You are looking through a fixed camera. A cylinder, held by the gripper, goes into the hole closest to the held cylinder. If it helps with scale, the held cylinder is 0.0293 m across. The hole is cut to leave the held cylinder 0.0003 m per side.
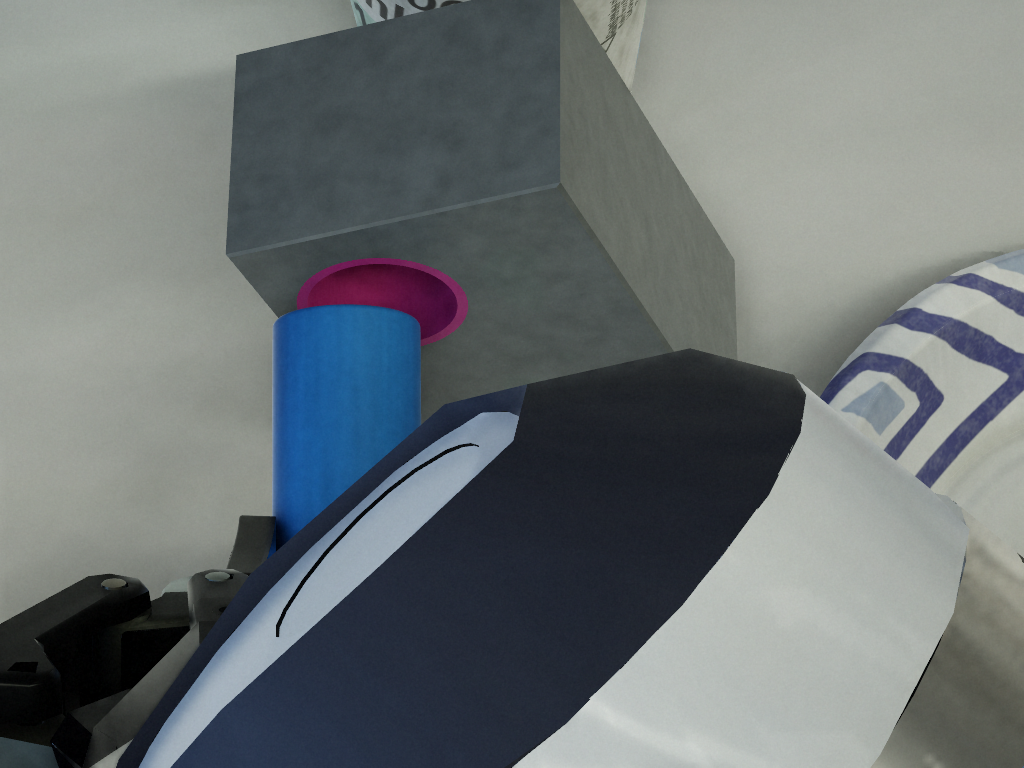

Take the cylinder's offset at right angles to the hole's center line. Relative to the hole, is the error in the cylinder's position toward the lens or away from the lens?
Toward the lens

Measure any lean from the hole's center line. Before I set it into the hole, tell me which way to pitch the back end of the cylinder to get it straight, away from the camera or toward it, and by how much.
Toward the camera by 16.5°

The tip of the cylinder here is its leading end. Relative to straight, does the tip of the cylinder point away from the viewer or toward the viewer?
toward

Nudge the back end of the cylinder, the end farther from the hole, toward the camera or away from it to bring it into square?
Toward the camera

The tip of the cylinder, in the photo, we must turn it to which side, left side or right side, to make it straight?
right

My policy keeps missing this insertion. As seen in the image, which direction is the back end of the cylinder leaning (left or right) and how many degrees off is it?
Right, 1.9 degrees

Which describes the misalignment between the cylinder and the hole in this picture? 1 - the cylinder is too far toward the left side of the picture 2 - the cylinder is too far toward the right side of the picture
1
